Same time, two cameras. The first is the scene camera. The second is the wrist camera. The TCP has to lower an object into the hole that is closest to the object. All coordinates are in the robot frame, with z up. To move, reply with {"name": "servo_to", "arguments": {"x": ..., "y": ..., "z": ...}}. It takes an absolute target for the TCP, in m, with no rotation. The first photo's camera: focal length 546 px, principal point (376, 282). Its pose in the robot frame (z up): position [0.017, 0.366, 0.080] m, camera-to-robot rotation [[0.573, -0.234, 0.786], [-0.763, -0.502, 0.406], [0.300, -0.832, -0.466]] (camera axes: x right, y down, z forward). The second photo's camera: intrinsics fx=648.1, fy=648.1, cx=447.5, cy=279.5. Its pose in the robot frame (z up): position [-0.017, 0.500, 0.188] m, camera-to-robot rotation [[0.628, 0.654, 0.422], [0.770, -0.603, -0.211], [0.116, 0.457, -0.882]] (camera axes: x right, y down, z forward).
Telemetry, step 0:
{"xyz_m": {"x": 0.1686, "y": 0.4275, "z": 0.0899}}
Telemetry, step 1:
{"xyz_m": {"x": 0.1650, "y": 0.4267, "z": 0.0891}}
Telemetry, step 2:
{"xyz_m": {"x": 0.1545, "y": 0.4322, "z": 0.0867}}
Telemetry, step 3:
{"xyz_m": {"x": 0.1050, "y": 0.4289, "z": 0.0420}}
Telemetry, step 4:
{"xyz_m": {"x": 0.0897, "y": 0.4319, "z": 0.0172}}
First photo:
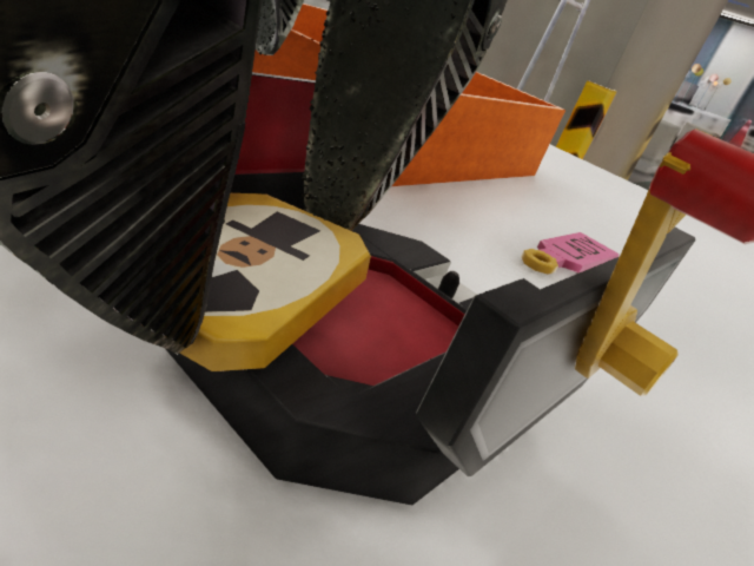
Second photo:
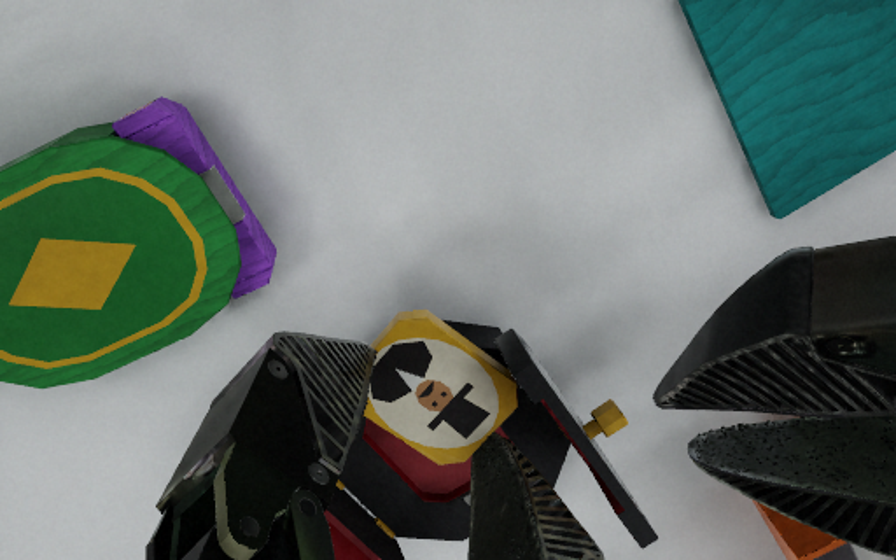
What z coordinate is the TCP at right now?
0.0172 m
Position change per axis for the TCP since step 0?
{"x": -0.0789, "y": 0.0044, "z": -0.0727}
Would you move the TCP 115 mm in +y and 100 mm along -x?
{"name": "servo_to", "arguments": {"x": -0.0103, "y": 0.5469, "z": 0.0172}}
